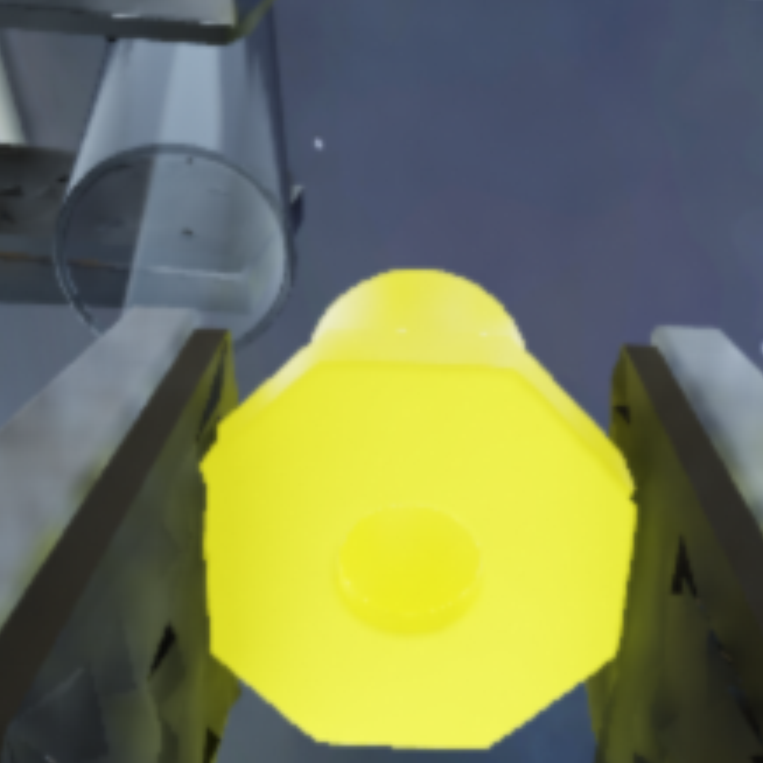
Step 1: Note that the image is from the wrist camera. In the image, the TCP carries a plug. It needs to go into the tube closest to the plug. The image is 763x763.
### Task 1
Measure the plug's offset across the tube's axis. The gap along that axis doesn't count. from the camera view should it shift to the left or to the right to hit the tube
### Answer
to the left
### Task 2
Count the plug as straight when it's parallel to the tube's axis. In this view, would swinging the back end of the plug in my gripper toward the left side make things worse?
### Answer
Yes
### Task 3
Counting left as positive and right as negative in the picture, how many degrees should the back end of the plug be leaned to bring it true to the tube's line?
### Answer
-7.3°
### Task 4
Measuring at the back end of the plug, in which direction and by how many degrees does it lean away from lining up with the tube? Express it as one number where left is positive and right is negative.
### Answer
+7.3°
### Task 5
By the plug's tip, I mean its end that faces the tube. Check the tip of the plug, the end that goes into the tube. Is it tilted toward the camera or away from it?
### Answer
Away from it
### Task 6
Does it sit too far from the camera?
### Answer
Yes.
